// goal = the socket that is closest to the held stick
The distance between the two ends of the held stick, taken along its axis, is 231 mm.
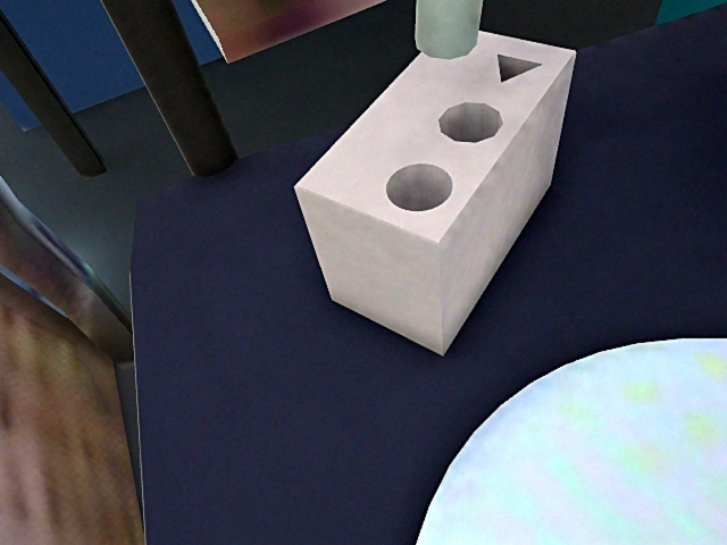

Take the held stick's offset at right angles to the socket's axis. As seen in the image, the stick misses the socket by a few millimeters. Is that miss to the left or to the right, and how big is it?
To the left, 6 mm
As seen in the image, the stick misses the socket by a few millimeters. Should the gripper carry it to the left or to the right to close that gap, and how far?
To the right, 6 mm
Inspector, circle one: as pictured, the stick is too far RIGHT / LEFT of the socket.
Left
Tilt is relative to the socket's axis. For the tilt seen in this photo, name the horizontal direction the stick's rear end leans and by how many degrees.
Right, 6°
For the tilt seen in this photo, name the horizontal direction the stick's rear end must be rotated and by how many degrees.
Left, 6°
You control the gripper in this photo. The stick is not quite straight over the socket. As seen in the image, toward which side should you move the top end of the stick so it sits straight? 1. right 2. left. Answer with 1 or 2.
2
